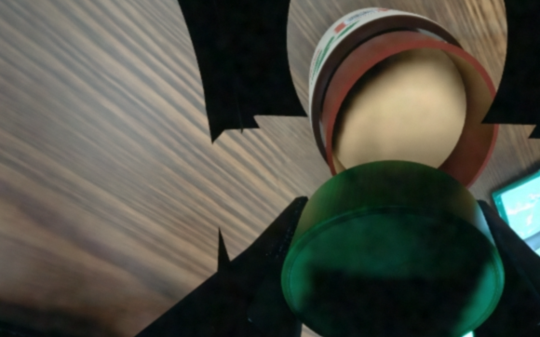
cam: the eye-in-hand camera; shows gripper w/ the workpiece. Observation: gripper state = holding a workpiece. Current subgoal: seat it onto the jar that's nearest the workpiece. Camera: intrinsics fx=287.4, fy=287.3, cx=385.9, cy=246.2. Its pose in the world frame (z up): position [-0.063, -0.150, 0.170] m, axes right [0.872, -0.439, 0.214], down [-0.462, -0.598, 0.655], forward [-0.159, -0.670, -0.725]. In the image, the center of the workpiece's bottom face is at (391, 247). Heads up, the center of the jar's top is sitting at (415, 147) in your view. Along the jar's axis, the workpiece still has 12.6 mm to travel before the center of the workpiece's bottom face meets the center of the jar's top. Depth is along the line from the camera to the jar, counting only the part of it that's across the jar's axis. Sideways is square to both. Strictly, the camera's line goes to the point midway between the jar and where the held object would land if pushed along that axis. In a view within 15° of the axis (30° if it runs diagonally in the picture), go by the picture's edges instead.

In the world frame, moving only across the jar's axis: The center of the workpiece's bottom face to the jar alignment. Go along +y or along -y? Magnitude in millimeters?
+y, 23 mm
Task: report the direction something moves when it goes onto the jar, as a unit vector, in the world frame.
[0.00, 0.00, -1.00]
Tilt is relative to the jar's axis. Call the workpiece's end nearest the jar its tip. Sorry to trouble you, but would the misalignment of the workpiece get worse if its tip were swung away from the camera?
Yes
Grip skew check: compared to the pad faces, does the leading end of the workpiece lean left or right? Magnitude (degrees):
0.0 degrees
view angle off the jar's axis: 29.1 degrees
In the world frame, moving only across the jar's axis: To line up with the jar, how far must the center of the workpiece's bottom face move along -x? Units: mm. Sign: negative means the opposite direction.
-24
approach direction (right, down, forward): [-0.21, -0.65, 0.72]
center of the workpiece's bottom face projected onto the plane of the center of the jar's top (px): (384, 226)
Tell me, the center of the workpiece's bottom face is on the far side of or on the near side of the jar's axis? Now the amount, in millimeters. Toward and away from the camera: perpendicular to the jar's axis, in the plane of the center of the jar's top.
far side, 25 mm
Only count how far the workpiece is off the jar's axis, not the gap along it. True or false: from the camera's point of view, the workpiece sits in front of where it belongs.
False
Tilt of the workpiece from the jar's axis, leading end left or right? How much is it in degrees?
right, 11.0 degrees
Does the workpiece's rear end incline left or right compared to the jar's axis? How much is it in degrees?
left, 11.0 degrees
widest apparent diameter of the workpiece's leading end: 187 px
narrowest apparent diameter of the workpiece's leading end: 144 px
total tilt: 12.8 degrees
